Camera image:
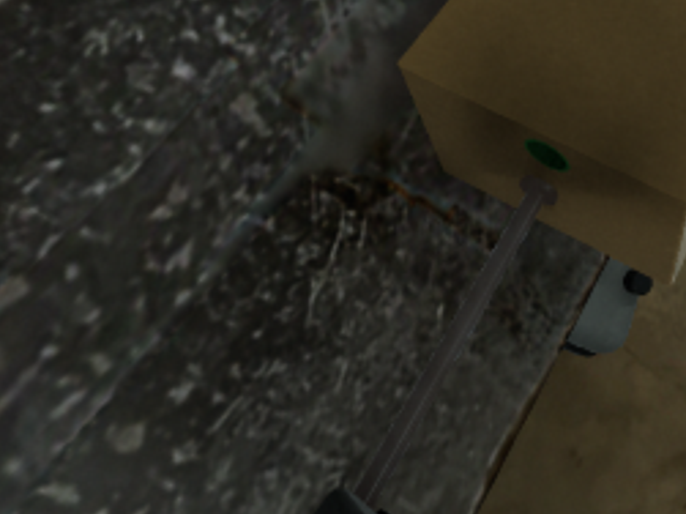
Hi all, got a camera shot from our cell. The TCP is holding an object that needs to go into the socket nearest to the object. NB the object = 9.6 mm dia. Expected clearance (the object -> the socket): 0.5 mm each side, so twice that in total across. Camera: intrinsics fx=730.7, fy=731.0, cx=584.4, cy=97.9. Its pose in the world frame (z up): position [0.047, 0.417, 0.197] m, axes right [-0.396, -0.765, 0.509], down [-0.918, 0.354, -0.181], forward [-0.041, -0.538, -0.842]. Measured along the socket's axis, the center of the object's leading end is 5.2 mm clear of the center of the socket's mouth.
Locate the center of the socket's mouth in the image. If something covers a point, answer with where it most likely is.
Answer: x=546, y=155

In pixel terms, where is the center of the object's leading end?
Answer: x=542, y=184

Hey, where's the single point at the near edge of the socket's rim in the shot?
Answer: x=551, y=148

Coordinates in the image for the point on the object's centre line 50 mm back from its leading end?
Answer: x=424, y=392

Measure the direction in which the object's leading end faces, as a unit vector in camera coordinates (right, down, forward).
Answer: [0.43, -0.76, 0.49]

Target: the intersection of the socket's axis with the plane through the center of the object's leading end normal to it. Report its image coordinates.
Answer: x=535, y=173

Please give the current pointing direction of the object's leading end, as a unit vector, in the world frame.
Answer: [0.50, -0.86, -0.05]

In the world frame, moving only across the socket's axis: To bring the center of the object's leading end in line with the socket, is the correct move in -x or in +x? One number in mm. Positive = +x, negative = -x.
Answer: 3.2

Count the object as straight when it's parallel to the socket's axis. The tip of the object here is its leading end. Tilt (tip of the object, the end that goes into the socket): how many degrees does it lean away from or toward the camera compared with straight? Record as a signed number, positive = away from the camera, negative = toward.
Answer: 2°

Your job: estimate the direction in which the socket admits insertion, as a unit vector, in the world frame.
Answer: [0.48, -0.88, 0.00]

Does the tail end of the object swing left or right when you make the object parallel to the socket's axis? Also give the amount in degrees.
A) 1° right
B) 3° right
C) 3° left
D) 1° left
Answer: C

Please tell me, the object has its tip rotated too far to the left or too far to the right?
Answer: Too far to the left.

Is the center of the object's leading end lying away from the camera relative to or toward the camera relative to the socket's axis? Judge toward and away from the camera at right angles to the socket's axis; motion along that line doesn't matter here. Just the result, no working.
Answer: Away
